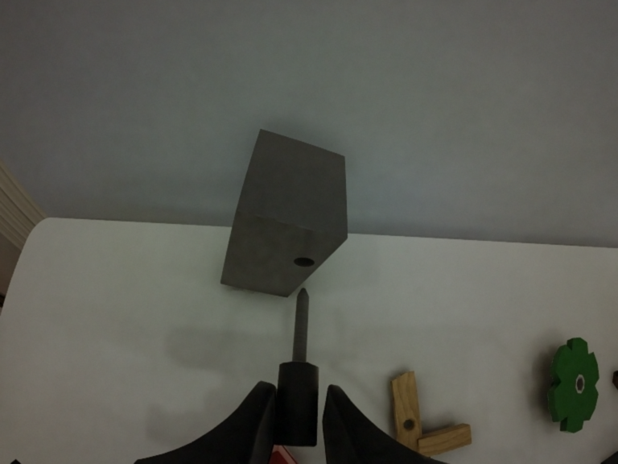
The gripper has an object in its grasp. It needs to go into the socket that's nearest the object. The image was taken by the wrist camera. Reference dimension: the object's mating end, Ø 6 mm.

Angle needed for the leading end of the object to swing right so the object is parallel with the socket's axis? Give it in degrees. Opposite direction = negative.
0
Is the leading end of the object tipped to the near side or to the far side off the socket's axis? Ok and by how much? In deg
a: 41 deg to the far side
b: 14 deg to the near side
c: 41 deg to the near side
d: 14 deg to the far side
d
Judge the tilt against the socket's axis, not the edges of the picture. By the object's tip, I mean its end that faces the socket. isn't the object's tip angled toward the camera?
no
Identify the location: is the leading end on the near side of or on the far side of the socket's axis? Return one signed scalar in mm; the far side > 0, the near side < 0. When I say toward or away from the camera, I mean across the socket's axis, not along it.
5
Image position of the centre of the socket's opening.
(304, 262)
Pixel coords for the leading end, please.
(303, 288)
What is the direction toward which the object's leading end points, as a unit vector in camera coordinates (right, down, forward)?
[0.04, -0.69, 0.72]
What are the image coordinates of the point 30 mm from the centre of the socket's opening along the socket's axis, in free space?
(299, 321)
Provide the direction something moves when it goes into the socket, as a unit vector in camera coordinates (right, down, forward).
[0.06, -0.84, 0.54]
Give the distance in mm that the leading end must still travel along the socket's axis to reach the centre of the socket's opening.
12 mm
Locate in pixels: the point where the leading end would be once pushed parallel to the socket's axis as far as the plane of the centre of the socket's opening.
(305, 266)
